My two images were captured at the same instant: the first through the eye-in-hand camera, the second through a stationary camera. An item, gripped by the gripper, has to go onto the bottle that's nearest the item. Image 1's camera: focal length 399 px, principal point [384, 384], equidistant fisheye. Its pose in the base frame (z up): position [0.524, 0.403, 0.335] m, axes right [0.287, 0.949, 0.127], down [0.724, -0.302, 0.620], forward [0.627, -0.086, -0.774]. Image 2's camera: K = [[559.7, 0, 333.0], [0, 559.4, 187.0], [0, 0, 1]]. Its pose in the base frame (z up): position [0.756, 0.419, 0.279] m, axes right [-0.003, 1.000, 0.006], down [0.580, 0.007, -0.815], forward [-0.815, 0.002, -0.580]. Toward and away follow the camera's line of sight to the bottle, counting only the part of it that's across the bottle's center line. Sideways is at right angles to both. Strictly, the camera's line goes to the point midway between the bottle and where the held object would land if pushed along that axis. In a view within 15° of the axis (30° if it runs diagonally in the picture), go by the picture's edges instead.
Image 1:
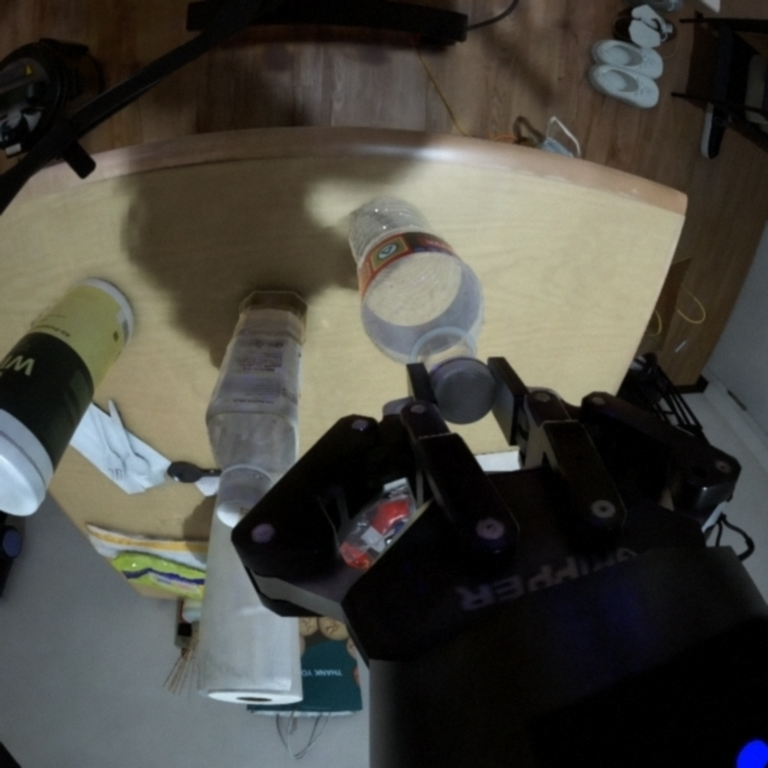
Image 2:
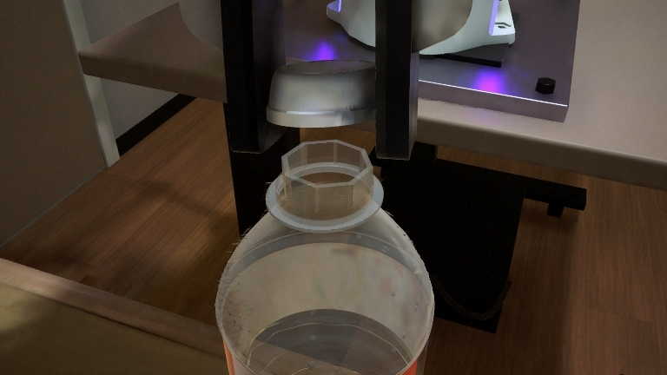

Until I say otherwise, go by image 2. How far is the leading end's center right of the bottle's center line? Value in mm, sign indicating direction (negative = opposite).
+0.1

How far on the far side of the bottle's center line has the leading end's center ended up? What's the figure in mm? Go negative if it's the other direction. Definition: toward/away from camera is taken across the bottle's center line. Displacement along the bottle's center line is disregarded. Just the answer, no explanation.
-0.6

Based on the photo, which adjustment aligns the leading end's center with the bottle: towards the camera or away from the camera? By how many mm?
away, 0.6 mm

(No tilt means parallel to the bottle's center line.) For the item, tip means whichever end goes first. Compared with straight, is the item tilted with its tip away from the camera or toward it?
It's tilted with its tip toward the camera.

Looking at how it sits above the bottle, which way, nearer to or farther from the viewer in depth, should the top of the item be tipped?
Toward the viewer
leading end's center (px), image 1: [458, 386]
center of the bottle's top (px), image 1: [449, 366]
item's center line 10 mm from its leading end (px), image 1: [463, 397]
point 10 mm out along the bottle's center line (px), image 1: [456, 380]
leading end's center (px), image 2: [327, 115]
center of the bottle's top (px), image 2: [326, 161]
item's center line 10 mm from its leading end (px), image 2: [326, 74]
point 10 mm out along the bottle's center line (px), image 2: [326, 127]
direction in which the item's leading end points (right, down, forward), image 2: [0.02, 0.94, 0.34]
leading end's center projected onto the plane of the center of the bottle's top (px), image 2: [327, 162]
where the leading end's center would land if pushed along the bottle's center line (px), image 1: [450, 367]
